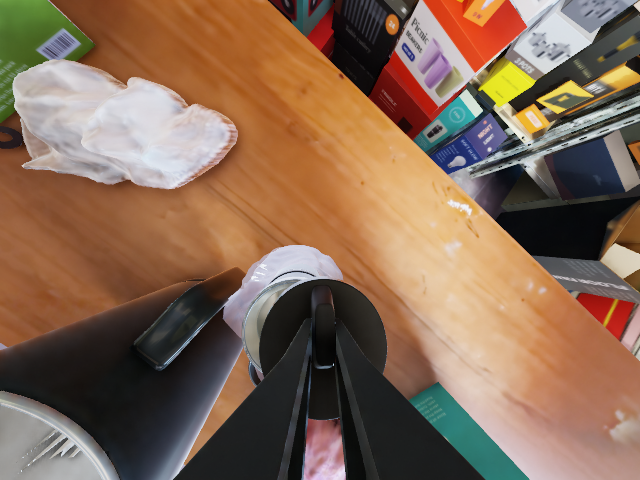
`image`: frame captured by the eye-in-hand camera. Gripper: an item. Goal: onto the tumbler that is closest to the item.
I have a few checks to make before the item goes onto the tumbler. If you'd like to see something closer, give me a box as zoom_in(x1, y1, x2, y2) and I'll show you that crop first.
zoom_in(240, 200, 490, 450)
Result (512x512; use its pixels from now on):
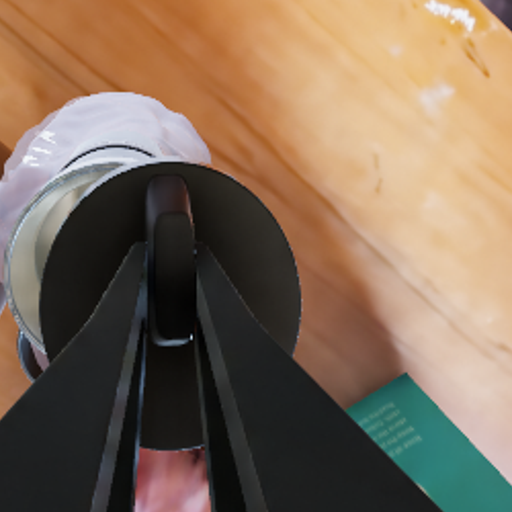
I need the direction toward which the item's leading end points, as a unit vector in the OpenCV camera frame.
[-0.06, 0.23, 0.97]
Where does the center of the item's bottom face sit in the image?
(168, 278)
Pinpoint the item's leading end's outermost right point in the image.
(285, 264)
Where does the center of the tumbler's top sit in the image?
(112, 268)
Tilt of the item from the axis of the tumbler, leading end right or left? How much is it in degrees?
Right, 1°
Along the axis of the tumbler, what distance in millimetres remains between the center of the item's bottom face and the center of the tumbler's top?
9.1 mm
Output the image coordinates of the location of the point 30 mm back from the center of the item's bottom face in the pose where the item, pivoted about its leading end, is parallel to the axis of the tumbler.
(182, 345)
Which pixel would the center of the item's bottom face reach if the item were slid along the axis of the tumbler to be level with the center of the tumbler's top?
(165, 264)
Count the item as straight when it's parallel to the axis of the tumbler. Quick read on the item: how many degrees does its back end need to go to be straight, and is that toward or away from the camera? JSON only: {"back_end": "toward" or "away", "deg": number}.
{"back_end": "away", "deg": 14}
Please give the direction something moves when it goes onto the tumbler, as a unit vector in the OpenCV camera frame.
[-0.10, -0.02, 0.99]
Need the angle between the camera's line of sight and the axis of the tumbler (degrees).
26°
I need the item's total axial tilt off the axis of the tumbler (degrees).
14°
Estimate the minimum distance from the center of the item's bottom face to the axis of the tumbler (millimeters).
17.5 mm
